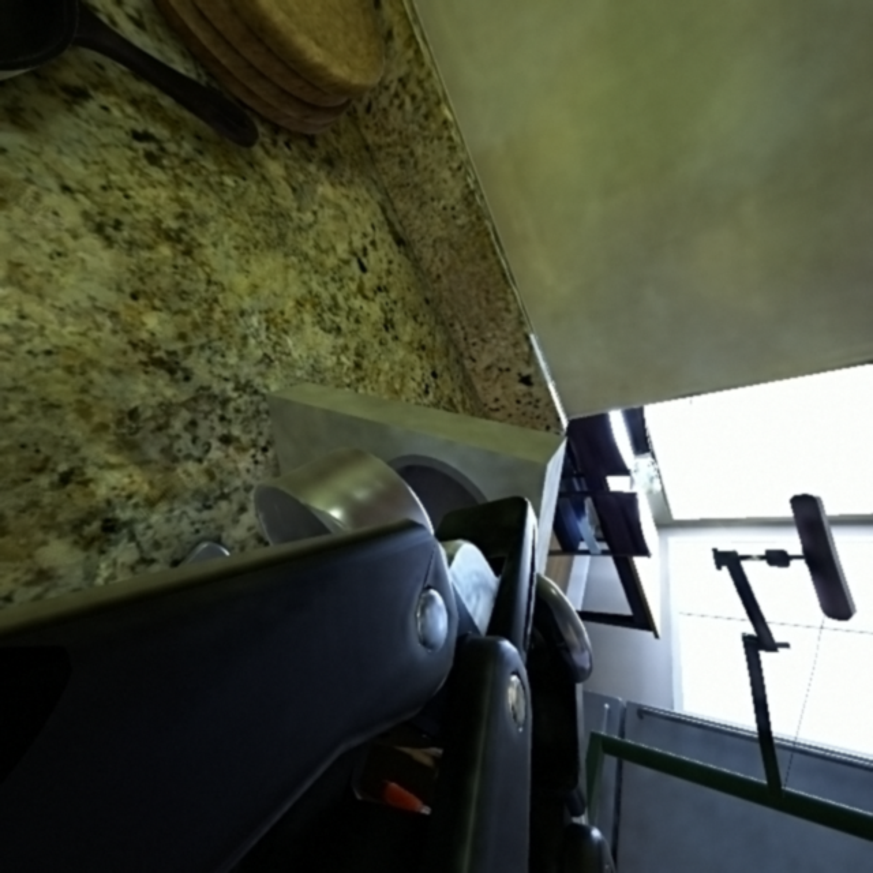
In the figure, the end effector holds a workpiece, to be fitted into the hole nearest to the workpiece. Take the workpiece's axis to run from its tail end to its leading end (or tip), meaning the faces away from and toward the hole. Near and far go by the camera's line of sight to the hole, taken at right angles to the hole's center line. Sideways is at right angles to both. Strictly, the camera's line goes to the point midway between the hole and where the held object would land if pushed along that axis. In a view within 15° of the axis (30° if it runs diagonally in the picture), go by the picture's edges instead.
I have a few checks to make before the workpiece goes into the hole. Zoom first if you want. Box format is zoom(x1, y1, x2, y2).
zoom(180, 360, 520, 700)
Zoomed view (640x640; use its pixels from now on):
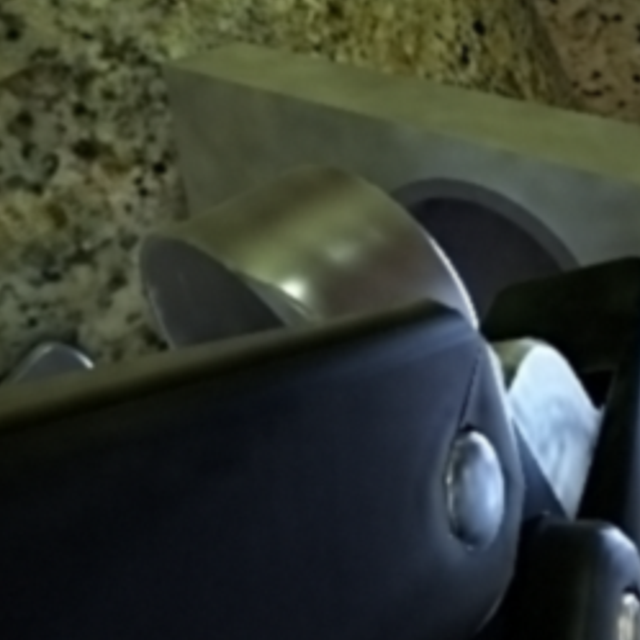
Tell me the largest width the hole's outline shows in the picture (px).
258 px
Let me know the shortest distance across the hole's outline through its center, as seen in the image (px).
173 px
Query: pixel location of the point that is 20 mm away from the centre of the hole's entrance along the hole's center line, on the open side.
[431, 354]
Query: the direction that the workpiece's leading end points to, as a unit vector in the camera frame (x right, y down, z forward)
[0.59, -0.45, 0.67]
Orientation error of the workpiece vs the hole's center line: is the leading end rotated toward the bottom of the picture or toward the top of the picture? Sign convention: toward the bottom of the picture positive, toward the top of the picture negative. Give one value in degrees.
-1
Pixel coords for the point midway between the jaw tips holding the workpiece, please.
[626, 389]
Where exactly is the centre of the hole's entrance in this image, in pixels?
[472, 313]
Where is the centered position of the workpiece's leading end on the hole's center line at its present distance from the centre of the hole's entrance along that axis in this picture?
[402, 384]
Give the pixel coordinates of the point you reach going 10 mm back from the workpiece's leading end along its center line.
[342, 311]
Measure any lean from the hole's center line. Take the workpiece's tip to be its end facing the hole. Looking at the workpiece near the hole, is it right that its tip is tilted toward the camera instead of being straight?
Yes
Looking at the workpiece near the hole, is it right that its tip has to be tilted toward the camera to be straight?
No
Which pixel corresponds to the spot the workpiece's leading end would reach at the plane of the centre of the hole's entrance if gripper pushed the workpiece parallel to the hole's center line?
[451, 224]
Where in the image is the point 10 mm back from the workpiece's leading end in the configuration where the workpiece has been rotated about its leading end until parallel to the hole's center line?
[344, 308]
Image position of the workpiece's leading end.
[373, 285]
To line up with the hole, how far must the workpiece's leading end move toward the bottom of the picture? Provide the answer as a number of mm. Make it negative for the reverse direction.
22
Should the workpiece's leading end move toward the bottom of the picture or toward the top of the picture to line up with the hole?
down
